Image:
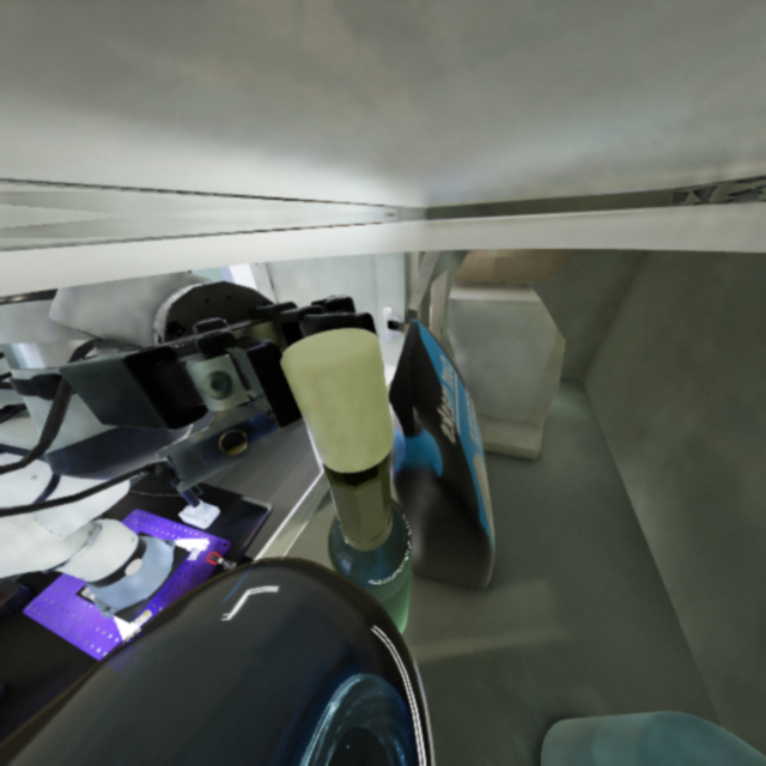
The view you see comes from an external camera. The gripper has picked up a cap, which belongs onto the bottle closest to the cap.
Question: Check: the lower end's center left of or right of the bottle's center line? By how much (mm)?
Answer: right, 1.3 mm
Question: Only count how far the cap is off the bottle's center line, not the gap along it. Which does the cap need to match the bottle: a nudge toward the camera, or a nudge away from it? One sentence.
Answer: It needs a nudge toward the camera.
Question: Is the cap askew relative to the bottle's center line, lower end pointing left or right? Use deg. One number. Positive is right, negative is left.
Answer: 4
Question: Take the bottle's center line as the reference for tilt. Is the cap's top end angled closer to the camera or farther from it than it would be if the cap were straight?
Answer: It's angled farther from the camera.
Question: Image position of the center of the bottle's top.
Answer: x=355, y=460
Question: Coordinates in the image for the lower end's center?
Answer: x=356, y=442
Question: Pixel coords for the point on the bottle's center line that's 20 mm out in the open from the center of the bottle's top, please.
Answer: x=347, y=411
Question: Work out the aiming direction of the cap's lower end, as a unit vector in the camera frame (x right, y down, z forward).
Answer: [0.13, 0.85, 0.52]
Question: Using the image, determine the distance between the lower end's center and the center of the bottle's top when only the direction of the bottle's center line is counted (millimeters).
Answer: 3.0 mm
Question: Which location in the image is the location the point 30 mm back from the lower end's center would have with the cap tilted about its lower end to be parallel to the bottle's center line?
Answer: x=343, y=360
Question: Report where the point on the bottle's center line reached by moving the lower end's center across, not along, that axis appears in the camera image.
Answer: x=354, y=454
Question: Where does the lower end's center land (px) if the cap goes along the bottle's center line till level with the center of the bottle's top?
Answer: x=357, y=448
